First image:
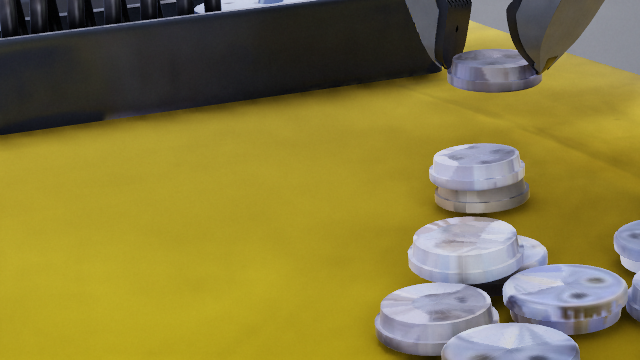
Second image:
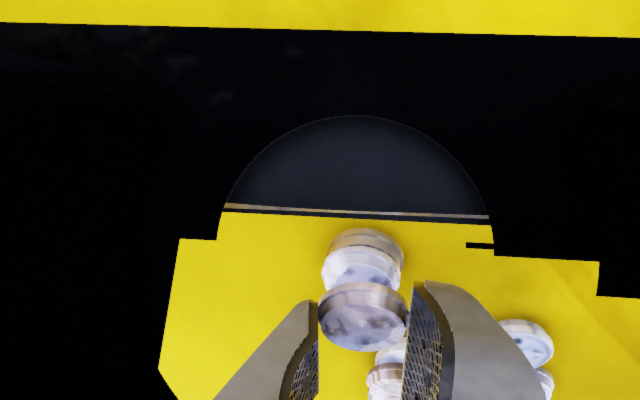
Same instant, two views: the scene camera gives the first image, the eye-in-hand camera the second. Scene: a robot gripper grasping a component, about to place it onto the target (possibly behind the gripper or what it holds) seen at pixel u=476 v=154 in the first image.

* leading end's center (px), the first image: (494, 81)
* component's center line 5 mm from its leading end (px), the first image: (494, 63)
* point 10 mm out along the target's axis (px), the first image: (474, 118)
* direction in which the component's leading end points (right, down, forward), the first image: [0.04, 0.95, 0.32]
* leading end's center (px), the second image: (363, 309)
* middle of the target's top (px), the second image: (359, 287)
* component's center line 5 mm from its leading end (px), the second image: (362, 324)
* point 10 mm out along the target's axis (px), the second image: (356, 312)
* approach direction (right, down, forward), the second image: [0.15, -0.66, 0.74]
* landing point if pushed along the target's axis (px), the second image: (368, 262)
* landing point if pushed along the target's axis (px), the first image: (497, 142)

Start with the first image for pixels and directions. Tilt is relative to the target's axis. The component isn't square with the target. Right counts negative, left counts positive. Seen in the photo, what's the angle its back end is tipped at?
-3°

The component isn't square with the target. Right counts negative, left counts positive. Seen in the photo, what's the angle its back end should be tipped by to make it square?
3°

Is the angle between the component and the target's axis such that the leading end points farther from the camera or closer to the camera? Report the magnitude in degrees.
2° farther

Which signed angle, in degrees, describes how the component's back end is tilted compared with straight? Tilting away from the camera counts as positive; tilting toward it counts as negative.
-2°

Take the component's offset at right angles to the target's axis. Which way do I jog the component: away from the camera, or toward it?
toward

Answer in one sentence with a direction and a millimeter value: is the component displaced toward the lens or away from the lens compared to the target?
It is displaced 10.8 mm away from the lens.

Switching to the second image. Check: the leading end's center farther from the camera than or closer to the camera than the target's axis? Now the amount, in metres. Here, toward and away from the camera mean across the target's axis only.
0.0122 m closer

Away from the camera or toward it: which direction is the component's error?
Toward the camera.

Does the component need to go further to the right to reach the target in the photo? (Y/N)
N

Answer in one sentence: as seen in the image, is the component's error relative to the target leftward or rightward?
Its error is rightward.
